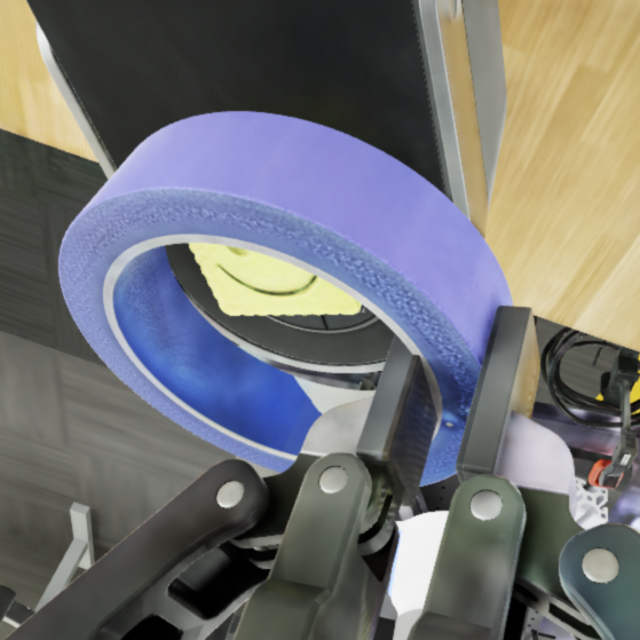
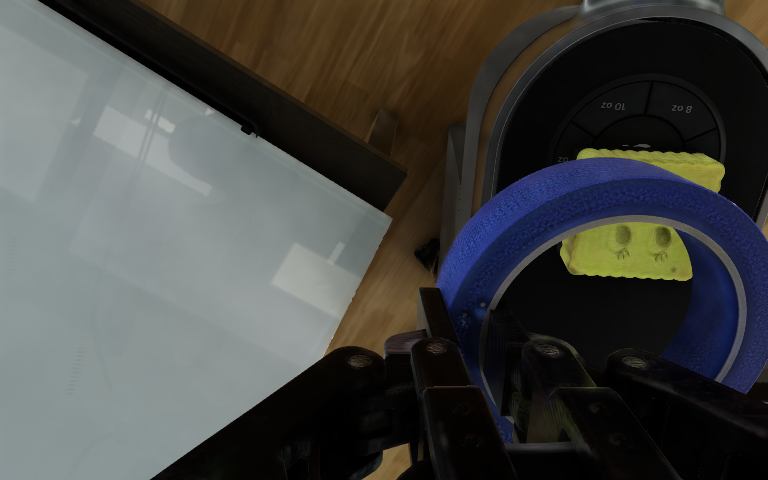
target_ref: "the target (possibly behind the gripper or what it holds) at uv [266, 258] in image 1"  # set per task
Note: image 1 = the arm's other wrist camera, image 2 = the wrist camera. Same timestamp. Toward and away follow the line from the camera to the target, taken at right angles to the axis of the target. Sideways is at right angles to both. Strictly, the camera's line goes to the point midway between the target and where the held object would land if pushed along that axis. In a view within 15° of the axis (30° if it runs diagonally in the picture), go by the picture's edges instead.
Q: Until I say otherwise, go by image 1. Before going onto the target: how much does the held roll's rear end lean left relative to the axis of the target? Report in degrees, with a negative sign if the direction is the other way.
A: 3
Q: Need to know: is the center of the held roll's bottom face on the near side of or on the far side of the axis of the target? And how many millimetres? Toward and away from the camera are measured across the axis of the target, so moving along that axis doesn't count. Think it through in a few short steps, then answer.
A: Image 1: leading end at (307, 294), target at (266, 258)
Image 2: leading end at (580, 304), target at (642, 222)
Let g be the gap along the axis, d the offset away from image 1's camera, and s the offset to the right in image 1
s ≈ 14.2 mm
In image 1 it looks 3.4 mm out along the axis: 0.72 g + 0.69 d - 0.03 s = 3.4
In image 2 it looks -32.8 mm across the axis (right is positive): 1.0 d - 0.08 s = -32.8
Solving: g = 35.7 mm, d = -31.7 mm
So: near side, 31.7 mm
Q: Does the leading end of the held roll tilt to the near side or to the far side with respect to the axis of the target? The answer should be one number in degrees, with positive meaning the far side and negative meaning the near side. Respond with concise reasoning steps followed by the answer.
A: If it were straight, the held roll would be seen about 47° from end-on
It's seen about 53° from end-on
Its rear end leans 53 - 47 = 6° to the far side, so its leading end points to the near side
So: -6
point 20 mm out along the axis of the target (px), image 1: (244, 302)
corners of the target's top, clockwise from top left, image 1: (161, 196), (321, 185), (363, 316), (223, 317)
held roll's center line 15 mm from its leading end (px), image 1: (284, 340)
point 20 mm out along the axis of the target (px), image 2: (663, 243)
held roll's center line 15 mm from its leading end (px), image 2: (598, 326)
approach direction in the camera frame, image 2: [0.07, -0.41, 0.91]
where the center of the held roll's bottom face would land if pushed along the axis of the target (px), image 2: (557, 258)
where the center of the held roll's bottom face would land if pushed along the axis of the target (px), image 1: (343, 207)
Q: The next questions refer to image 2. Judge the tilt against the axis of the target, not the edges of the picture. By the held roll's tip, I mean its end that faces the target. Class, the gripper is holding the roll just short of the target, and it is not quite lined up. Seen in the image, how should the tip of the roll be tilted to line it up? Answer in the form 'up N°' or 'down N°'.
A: up 3°
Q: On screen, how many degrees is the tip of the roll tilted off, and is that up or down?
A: 3°, down
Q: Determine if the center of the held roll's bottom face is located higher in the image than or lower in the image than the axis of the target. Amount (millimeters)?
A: lower, 16.7 mm
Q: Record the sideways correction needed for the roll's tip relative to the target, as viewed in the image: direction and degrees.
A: Right, 6°
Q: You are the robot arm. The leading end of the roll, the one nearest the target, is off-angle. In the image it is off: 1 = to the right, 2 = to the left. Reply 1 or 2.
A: 2
